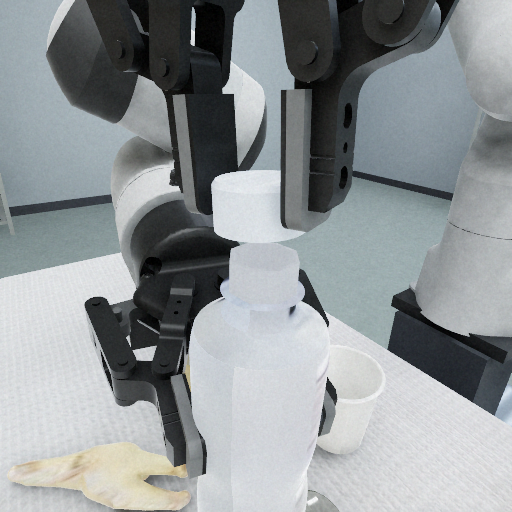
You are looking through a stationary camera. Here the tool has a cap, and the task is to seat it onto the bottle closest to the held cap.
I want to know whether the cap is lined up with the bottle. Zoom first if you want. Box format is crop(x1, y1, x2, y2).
crop(190, 140, 340, 290)
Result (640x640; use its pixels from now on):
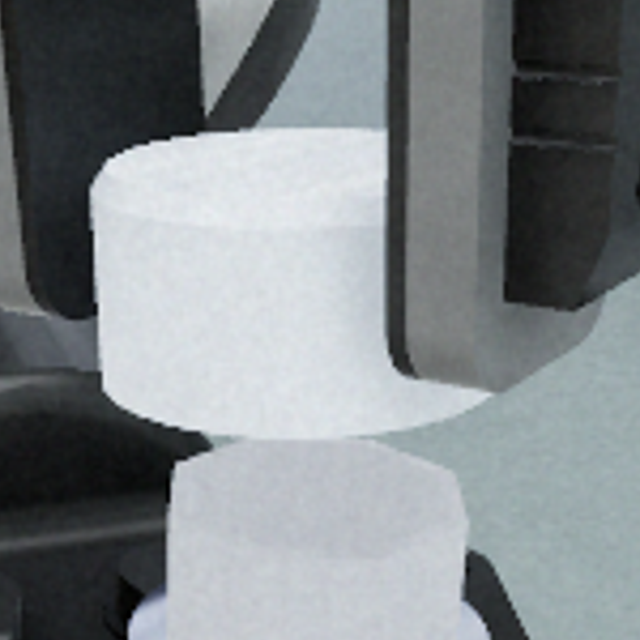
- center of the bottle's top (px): (316, 490)
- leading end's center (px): (301, 371)
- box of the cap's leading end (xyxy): [103, 317, 499, 440]
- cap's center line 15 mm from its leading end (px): (298, 182)
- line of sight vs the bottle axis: 66.1°
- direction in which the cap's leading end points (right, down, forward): [0.02, 0.93, 0.38]
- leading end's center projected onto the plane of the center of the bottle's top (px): (295, 503)
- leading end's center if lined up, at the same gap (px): (322, 361)
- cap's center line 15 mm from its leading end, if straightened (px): (308, 183)
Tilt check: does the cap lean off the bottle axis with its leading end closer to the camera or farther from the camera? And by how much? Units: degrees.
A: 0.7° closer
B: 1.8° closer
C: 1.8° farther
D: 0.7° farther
B
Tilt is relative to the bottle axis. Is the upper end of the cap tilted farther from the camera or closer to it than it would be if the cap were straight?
farther
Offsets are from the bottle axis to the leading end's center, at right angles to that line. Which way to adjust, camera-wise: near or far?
Far.
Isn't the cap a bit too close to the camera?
Yes
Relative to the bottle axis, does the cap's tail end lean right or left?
left
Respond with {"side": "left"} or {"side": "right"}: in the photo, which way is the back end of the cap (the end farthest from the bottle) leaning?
{"side": "left"}
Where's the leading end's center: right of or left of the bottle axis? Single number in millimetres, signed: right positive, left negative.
-1.7
